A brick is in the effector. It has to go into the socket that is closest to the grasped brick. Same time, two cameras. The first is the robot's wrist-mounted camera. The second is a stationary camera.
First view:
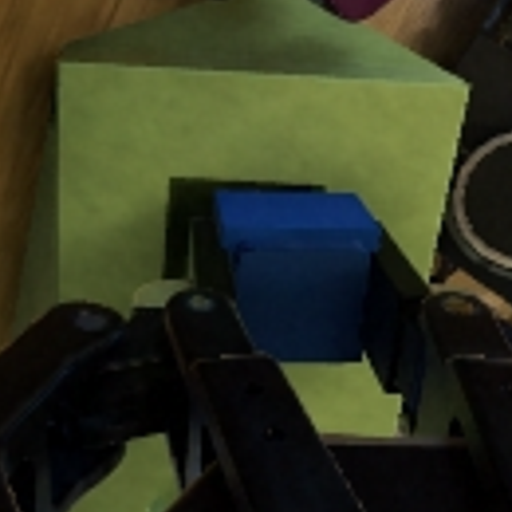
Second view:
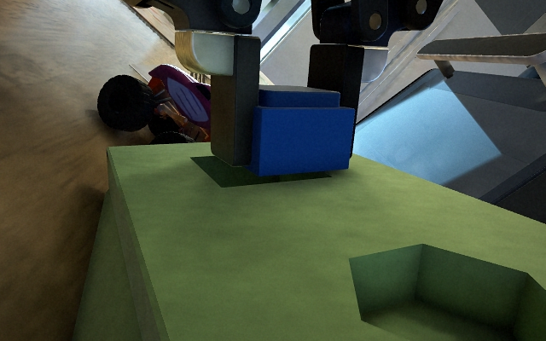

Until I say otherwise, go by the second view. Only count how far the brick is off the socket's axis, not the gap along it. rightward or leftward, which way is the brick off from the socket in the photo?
rightward
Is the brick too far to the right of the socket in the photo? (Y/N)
Y
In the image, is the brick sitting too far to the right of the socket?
Yes
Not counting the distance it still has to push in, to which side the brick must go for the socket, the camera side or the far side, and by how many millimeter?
To the camera side, 4.2 mm.
